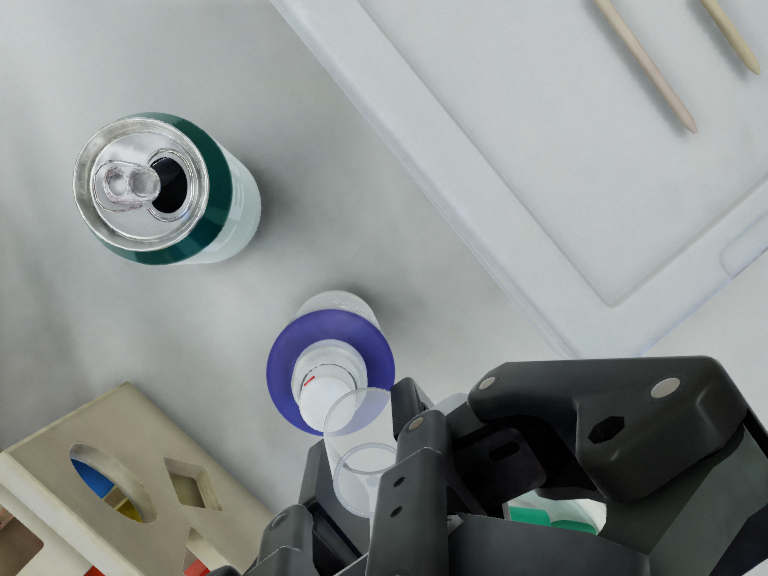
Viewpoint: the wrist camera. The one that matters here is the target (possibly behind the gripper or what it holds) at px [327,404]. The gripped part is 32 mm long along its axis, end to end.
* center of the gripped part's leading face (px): (369, 430)
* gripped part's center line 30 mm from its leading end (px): (373, 478)
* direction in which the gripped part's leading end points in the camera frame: [-0.05, -0.16, 0.99]

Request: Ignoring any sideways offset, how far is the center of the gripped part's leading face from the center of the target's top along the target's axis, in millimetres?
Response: Hard to tell from nearly end-on: probably 7 to 29 mm. A side view would help.
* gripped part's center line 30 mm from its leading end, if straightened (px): (373, 465)
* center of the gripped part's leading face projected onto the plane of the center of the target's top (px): (367, 414)

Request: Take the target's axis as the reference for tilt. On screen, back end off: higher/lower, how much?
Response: Lower, 6°

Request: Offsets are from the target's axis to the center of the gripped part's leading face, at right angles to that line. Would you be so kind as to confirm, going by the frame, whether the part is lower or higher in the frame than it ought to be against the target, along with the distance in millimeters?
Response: Lower, 3.3 mm
